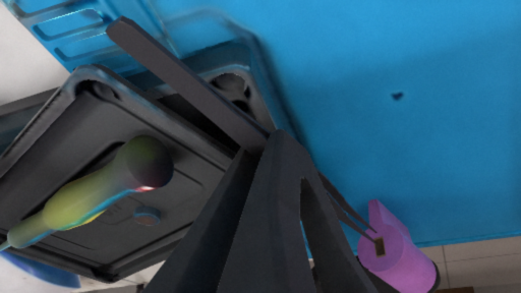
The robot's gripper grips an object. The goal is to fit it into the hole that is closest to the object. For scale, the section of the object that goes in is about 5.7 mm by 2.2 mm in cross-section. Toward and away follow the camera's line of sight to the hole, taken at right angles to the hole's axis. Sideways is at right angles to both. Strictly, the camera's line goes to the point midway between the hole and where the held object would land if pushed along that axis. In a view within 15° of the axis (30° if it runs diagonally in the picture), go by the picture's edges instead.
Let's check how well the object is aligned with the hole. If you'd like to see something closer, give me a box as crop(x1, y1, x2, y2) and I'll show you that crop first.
crop(310, 180, 420, 290)
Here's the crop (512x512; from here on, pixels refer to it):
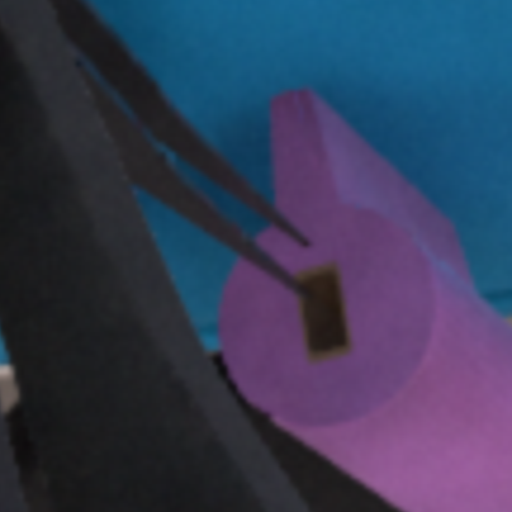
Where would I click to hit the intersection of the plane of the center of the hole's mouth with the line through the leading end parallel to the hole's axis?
[321, 281]
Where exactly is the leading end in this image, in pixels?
[308, 271]
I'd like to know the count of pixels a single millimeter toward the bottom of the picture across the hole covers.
11.8
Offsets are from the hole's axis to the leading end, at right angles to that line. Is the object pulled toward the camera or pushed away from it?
pushed
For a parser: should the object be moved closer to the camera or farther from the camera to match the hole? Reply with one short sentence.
It should be moved closer to the camera.
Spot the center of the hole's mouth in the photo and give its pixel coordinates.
[322, 312]
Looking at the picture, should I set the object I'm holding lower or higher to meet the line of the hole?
lower
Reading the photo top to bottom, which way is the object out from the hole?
Toward the top
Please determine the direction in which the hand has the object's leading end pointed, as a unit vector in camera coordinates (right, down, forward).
[0.61, 0.49, 0.62]
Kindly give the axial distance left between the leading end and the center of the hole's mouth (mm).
2.5 mm
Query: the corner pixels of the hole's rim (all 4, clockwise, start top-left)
[298, 279], [335, 269], [348, 345], [310, 355]
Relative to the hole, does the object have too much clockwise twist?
Yes.
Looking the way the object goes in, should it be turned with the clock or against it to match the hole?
Against it
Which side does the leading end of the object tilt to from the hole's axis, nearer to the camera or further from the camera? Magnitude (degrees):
further, 1°
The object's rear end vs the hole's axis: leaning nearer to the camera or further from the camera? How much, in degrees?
nearer, 1°
